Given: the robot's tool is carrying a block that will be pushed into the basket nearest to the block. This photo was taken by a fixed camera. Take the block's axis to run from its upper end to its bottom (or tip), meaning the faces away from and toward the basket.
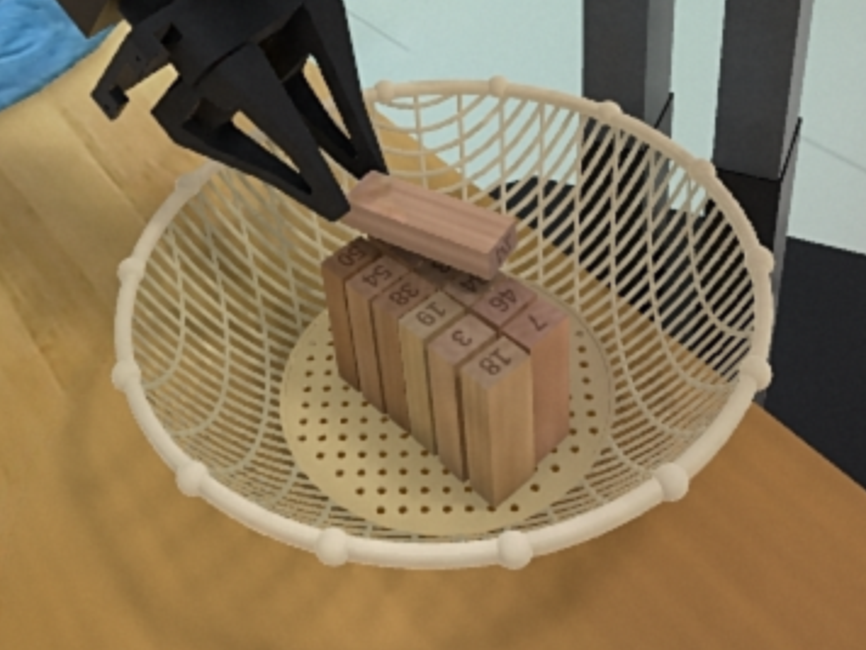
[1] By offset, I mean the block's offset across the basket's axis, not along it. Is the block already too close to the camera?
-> No
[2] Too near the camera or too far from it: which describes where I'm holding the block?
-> Too far from it.
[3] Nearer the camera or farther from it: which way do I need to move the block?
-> Nearer the camera.
